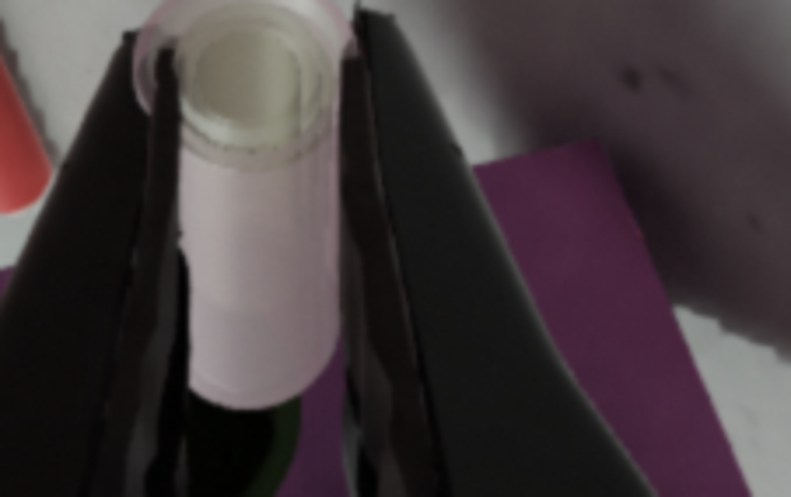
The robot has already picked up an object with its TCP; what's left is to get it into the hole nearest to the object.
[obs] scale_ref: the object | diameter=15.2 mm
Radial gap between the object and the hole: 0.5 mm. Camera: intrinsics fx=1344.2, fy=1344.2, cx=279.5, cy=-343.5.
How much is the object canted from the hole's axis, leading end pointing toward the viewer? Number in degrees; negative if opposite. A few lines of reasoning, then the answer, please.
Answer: If it were straight, the object would be seen about 22° from end-on
It's seen about 24° from end-on
Its tail end leans 24 - 22 = 2° away from the viewer, so its leading end points toward the viewer
So: +2
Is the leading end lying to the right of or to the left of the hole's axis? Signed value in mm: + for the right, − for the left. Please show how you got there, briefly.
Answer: Leading end at (249, 312), hole at (181, 409)
Gap along the axis ≈ 8.2 mm
Pushed straight in, it lands at (249, 350)
Its miss has a component of 72.2 px to the right
Scale that way ≈ 11.63 px/mm
Offset = 72.2 / 11.63 = 6.2 mm
So: +6.2
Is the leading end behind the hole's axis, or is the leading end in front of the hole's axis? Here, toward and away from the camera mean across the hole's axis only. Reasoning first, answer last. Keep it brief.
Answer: Leading end at (249, 312), hole at (181, 409)
Gap along the axis ≈ 8.2 mm
Pushed straight in, it lands at (249, 350)
Its miss has a component of 51.7 px away from the viewer
Scale that way ≈ 12.38 px/mm
Offset = 51.7 / 12.38 = 4.2 mm
So: behind
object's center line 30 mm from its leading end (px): (247, 114)
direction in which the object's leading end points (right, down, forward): [-0.01, 0.77, 0.64]
